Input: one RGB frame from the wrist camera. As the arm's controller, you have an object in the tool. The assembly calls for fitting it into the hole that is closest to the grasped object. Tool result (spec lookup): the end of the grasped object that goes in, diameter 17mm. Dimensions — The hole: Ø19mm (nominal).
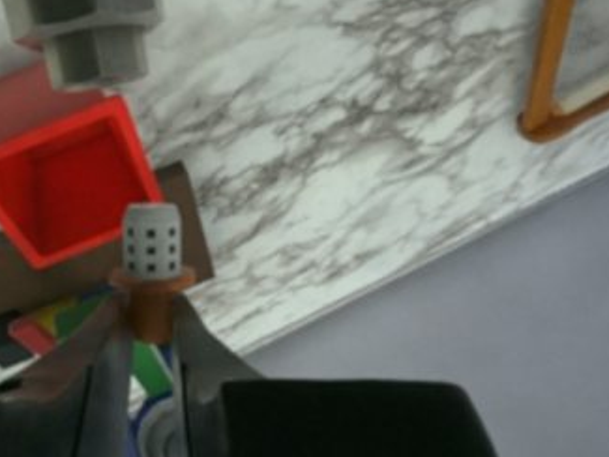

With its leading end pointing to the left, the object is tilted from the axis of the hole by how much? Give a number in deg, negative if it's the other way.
-10

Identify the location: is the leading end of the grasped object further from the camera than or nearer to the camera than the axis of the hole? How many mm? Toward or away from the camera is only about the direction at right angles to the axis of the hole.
Hard to tell from this view: probably between 15.0 mm nearer and 12.0 mm further. A closer look or another angle would help.
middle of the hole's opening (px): (102, 84)
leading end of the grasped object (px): (151, 206)
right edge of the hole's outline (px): (135, 78)
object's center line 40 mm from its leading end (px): (153, 331)

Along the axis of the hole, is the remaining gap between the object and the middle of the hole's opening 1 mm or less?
no
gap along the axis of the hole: 36.4 mm
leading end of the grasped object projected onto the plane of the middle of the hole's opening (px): (127, 79)
